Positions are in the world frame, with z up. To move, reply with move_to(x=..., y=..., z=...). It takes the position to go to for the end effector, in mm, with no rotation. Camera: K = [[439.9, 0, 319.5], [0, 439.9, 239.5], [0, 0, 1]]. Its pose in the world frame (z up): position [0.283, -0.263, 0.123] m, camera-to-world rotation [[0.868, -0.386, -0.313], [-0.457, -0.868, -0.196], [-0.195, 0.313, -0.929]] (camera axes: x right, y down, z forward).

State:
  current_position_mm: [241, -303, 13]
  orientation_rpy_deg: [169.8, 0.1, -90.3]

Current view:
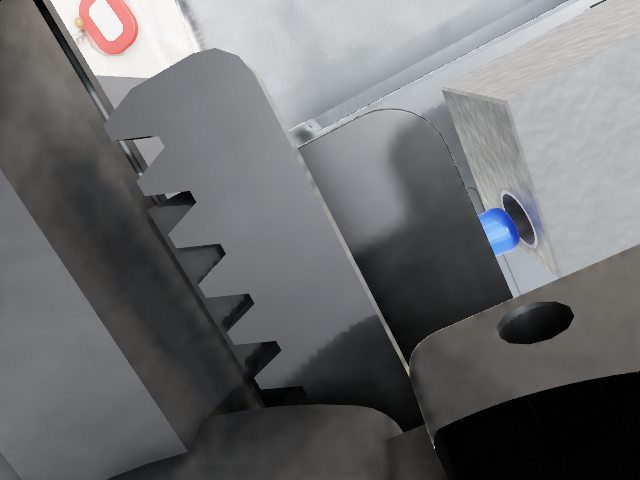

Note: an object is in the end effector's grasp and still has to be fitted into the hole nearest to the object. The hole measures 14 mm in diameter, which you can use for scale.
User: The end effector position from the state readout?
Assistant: [241, -303, 13]
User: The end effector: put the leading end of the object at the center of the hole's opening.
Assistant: move_to(x=243, y=-301, z=15)
